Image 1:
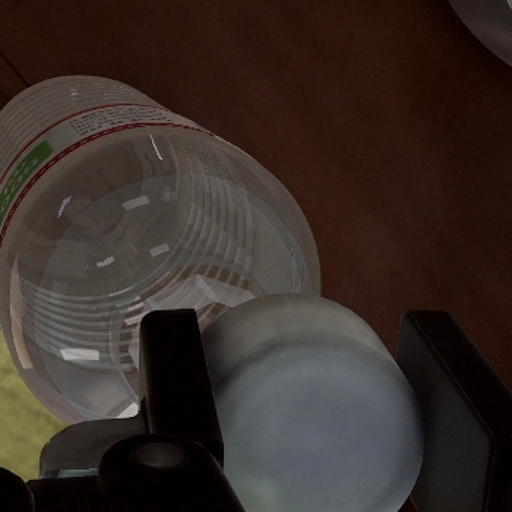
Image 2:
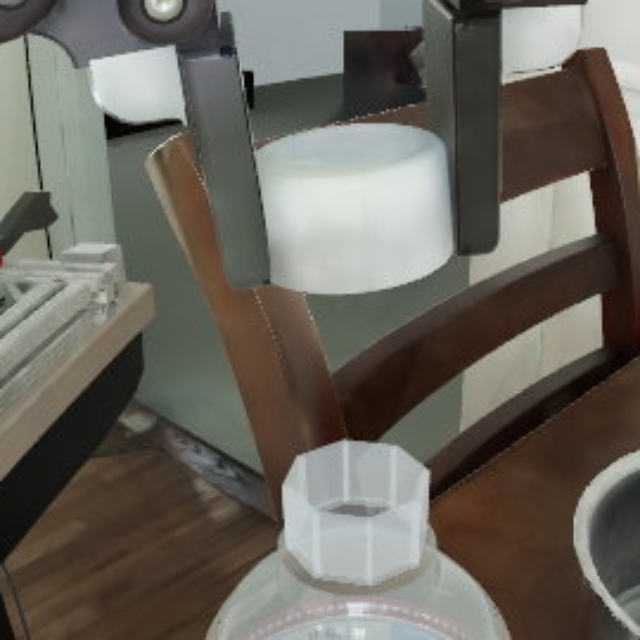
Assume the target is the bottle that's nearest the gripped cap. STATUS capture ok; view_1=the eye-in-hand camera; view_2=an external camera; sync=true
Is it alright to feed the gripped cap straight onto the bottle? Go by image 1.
Not yet. Tilt the gripped cap's rear end 6 deg to the right and 2 deg toward the top of the picture, pivoting on its leading end. Move the gripped cap 7.0 mm toward the bottom of the picture. Then slide it straight on.
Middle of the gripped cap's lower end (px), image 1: (284, 399)
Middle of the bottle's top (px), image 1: (216, 366)
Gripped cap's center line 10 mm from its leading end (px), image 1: (298, 428)
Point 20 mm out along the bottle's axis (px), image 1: (247, 407)
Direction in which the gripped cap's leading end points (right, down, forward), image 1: [-0.05, -0.22, 0.97]
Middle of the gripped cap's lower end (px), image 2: (355, 252)
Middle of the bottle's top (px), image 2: (357, 478)
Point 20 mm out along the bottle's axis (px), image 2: (357, 370)
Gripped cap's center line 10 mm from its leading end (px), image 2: (348, 190)
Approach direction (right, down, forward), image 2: [-0.01, 0.84, 0.55]
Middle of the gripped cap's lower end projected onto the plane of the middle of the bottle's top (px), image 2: (356, 455)
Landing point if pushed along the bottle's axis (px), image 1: (222, 324)
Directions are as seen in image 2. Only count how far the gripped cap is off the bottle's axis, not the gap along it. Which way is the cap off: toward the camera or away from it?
Away from the camera, 7.0 mm.
